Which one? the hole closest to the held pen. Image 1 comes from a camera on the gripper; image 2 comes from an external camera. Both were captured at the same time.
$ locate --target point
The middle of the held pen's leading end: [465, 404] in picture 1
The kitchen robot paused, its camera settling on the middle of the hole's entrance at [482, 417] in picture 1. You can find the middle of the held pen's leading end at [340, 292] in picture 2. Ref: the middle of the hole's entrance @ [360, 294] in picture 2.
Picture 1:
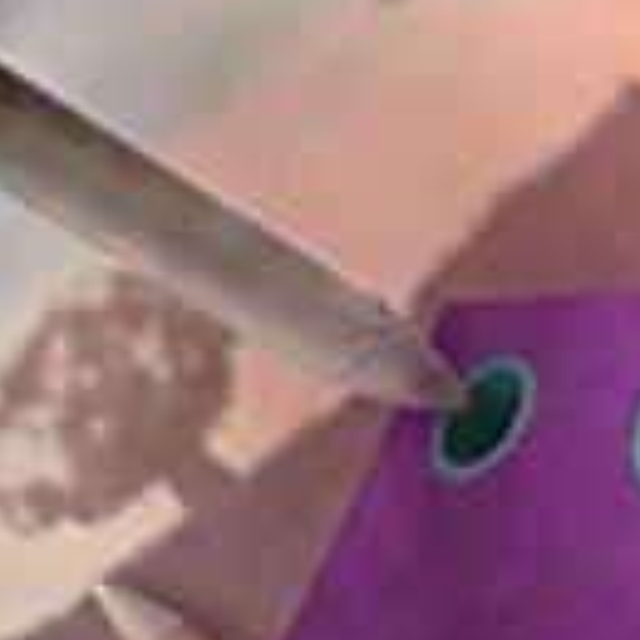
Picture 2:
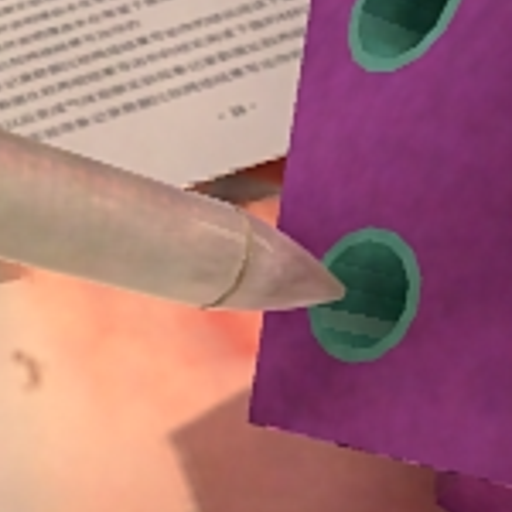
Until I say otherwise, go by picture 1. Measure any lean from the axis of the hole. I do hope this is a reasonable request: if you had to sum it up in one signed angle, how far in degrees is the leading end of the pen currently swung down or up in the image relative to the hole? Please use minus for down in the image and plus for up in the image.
+3°
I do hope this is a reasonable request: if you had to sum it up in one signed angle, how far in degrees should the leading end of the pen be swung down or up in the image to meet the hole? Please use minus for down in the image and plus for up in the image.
-3°
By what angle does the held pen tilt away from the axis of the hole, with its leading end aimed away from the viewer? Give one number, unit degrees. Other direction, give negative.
3
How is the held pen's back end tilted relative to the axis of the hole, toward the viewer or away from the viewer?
Toward
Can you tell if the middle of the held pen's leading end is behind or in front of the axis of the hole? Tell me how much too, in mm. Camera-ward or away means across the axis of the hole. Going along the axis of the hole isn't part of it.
0.2 mm behind
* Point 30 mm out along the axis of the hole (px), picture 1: [281, 278]
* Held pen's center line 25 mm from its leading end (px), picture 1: [294, 304]
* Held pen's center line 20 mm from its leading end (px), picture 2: [191, 250]
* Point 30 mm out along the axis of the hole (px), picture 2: [115, 239]
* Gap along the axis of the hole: 2.6 mm
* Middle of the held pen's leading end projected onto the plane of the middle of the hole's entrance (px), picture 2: [358, 296]
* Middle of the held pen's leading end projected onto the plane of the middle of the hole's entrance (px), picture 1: [481, 416]
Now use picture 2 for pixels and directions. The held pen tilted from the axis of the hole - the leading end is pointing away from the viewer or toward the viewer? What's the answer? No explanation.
Away
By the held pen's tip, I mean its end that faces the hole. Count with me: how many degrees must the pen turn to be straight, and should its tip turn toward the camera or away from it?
4 degrees, toward the camera.
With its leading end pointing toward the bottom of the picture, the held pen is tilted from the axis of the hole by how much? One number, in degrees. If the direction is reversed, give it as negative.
2
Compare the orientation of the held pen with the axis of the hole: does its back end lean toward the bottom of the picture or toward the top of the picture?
Up
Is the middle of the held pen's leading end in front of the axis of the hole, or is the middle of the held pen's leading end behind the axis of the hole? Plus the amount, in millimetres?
0.1 mm behind
